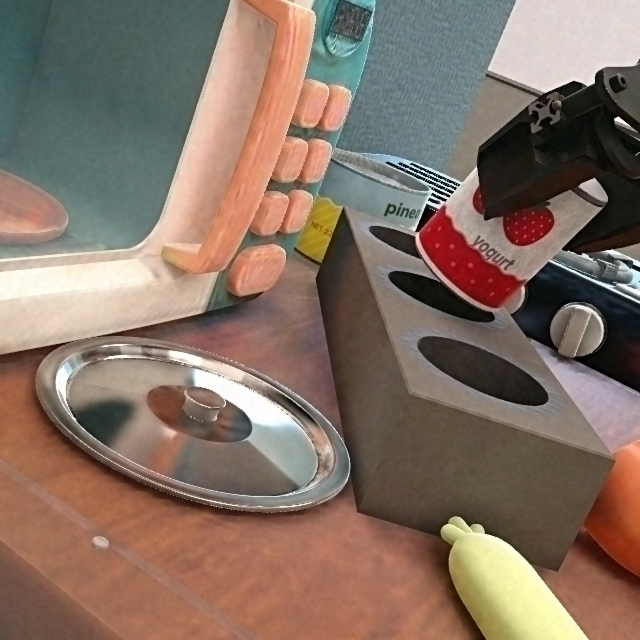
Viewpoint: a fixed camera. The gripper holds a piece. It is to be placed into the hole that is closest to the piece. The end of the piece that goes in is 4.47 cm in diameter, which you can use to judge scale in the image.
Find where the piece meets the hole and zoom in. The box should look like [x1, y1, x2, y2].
[340, 160, 550, 370]
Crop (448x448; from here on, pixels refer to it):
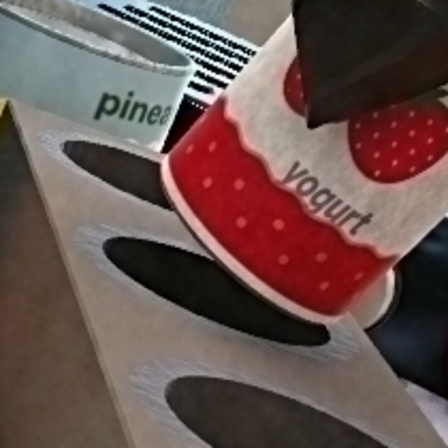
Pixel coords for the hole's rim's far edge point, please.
[227, 265]
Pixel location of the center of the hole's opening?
[216, 290]
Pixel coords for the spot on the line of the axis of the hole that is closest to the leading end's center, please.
[239, 237]
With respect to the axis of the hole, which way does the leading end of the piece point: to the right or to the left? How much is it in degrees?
left, 19 deg
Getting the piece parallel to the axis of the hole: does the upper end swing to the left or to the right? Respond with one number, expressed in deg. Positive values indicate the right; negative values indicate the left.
-19
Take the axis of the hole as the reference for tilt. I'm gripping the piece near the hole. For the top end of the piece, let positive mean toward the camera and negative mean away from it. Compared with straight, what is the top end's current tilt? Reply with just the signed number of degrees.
8
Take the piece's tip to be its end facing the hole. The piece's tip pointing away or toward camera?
away
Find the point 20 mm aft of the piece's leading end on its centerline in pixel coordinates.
[321, 164]
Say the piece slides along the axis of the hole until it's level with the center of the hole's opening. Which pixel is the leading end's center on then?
[226, 293]
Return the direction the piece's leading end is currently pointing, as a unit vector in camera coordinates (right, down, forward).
[-0.59, 0.67, 0.44]
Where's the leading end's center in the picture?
[249, 240]
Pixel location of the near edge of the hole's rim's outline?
[203, 317]
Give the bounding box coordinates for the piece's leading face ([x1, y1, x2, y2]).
[157, 157, 339, 328]
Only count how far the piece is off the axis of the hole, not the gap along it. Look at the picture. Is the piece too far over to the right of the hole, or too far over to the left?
right
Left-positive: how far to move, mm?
2 mm
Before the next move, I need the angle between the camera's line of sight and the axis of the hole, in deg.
77 deg
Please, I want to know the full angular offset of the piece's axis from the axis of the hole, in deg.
20 deg
